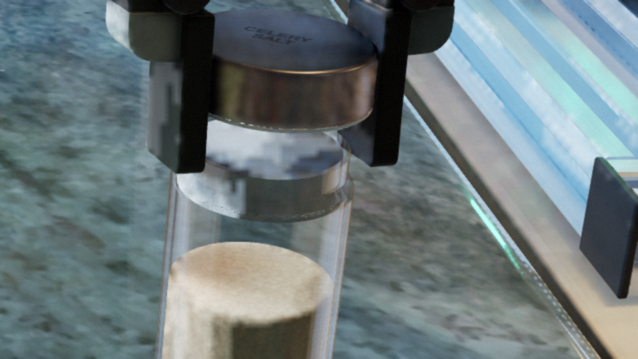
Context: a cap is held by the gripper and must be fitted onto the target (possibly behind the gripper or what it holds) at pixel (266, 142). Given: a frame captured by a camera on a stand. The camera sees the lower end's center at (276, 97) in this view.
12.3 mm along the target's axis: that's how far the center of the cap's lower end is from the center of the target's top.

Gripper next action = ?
Tilt the cap's upper end 2.2 degrees toward the viewer, pivoting on its lower end. Shift the cap 1.0 mm to the left and 1.9 mm away from the viewer. Then guide it straight on.

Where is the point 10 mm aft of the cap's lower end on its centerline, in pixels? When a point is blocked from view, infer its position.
(280, 57)

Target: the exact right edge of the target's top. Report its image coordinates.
(351, 151)

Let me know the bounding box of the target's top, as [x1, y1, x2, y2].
[181, 107, 351, 179]

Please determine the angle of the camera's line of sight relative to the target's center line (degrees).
66.0 degrees

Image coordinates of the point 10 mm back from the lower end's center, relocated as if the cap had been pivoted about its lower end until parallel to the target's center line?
(280, 57)

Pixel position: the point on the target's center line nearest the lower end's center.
(272, 94)

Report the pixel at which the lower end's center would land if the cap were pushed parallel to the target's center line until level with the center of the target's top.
(270, 145)
